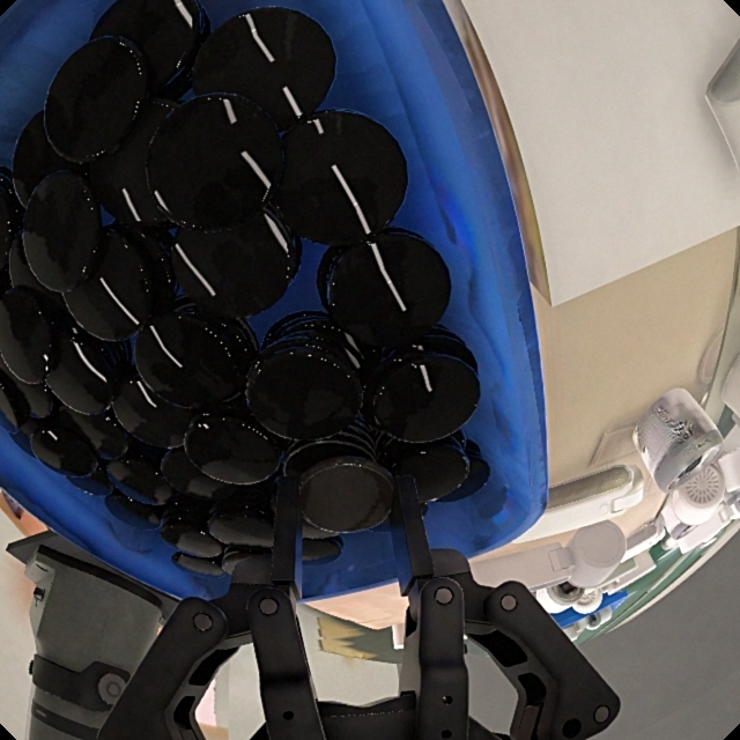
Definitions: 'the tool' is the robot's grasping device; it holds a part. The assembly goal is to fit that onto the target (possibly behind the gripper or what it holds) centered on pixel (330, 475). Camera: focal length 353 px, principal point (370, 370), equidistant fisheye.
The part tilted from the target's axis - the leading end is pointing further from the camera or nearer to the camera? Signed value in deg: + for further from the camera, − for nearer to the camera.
11.3
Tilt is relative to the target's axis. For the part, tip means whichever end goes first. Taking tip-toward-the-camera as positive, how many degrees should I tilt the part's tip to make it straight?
11.3 degrees
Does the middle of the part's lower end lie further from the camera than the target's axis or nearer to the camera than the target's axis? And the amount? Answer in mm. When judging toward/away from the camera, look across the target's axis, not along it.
0 mm
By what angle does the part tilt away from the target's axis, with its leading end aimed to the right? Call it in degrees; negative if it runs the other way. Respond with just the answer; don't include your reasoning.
0.5
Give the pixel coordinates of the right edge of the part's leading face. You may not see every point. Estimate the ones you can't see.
(396, 492)
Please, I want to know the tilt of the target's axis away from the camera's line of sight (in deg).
52.2
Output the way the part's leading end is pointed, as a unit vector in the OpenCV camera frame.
[-0.10, -0.40, 0.91]
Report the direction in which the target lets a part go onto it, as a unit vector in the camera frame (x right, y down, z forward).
[-0.10, -0.57, 0.81]
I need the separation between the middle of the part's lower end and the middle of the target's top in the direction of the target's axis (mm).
10
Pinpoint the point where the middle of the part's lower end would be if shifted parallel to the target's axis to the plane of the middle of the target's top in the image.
(344, 474)
